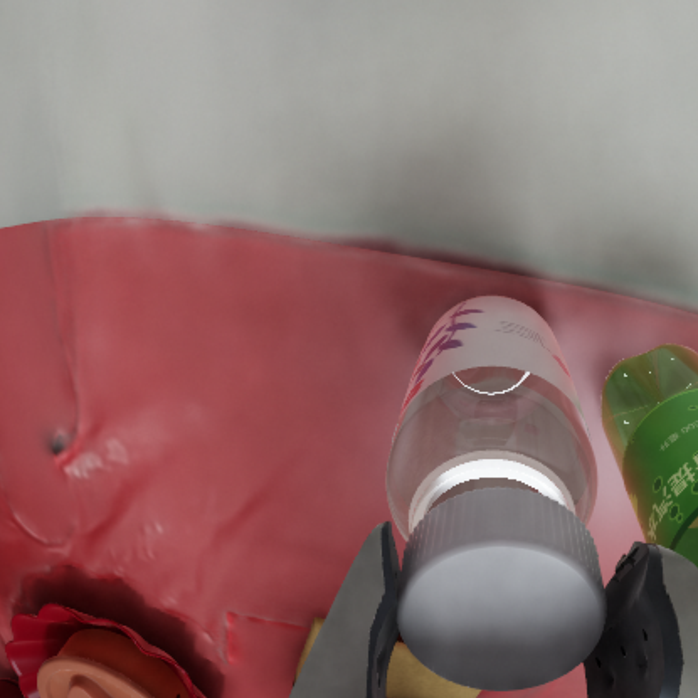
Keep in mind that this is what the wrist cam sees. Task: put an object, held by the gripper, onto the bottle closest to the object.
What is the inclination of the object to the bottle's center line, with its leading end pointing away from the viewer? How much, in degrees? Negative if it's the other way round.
-1

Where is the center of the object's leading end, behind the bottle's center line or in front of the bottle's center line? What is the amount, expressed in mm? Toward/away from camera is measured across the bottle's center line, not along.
7 mm in front

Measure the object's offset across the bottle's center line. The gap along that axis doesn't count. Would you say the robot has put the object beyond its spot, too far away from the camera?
No

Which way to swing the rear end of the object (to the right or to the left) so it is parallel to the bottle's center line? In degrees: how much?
1° right
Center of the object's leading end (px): (500, 570)
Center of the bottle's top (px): (492, 540)
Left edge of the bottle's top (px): (409, 541)
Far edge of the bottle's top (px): (494, 604)
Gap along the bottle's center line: 22 mm
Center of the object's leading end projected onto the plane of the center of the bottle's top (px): (499, 516)
